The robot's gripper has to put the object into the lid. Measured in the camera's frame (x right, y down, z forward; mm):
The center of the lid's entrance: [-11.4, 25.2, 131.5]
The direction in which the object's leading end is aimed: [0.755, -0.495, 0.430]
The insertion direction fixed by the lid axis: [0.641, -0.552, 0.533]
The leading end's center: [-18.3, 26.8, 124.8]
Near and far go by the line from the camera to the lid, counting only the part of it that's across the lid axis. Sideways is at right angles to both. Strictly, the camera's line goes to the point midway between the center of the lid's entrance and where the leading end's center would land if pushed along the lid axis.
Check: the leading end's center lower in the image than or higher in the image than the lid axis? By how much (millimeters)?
3.1 mm higher
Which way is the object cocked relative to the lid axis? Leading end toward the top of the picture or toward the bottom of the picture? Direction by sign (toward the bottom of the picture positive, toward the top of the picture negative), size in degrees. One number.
+7
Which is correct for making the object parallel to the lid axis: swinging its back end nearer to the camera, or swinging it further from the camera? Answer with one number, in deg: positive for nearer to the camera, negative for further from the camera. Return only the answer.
+6
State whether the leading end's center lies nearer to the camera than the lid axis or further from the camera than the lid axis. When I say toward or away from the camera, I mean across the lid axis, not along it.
nearer
